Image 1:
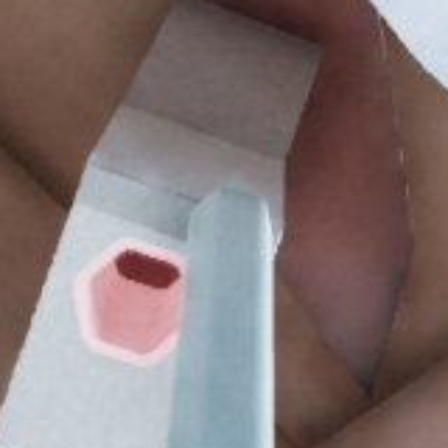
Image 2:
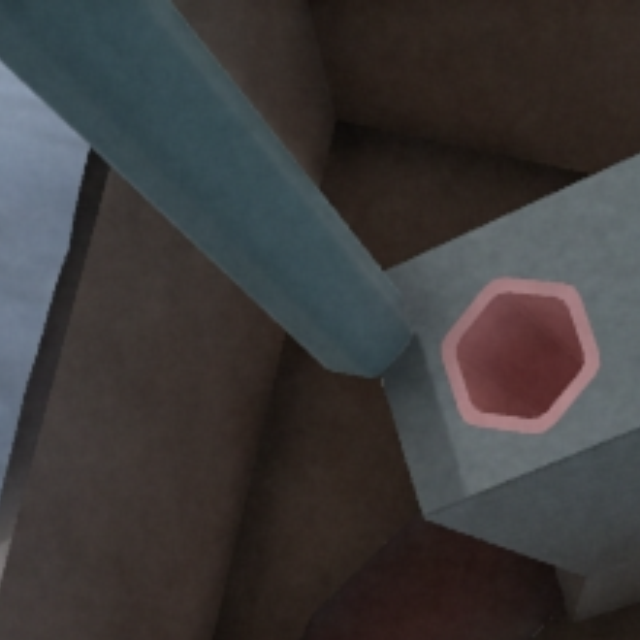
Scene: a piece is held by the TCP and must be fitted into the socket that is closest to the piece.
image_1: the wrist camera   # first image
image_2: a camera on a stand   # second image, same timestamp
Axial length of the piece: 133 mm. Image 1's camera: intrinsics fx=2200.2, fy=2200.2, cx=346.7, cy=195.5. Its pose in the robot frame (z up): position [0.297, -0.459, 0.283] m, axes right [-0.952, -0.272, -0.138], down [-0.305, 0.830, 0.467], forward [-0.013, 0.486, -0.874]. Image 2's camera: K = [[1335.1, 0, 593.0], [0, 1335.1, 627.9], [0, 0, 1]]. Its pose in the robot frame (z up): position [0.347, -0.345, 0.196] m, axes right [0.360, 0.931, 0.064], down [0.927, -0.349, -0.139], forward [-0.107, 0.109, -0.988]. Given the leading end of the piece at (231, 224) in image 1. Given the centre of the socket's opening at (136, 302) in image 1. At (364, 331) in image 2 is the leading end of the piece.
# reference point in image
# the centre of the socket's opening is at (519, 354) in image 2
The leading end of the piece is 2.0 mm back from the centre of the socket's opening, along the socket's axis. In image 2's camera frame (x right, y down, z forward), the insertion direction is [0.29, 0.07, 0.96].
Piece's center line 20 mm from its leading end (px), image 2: (263, 221)
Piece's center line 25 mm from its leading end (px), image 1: (226, 310)
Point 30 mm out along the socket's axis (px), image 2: (350, 224)
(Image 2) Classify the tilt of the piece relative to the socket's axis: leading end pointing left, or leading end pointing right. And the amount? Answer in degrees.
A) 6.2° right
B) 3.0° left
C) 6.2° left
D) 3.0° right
C
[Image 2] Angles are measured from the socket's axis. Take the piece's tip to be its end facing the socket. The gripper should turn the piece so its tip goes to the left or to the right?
So the tip goes to the right.
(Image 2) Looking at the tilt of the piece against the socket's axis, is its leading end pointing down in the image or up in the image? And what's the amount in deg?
5.5° down
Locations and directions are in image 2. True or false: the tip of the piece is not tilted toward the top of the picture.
True
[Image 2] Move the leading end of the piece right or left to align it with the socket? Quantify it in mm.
13.0 mm right
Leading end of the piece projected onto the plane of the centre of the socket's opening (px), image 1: (231, 220)
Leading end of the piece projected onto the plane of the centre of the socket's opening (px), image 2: (375, 338)
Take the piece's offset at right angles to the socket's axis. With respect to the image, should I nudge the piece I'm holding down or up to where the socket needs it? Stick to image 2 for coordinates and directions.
down
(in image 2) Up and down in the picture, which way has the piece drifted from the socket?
Up
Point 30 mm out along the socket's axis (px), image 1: (114, 373)
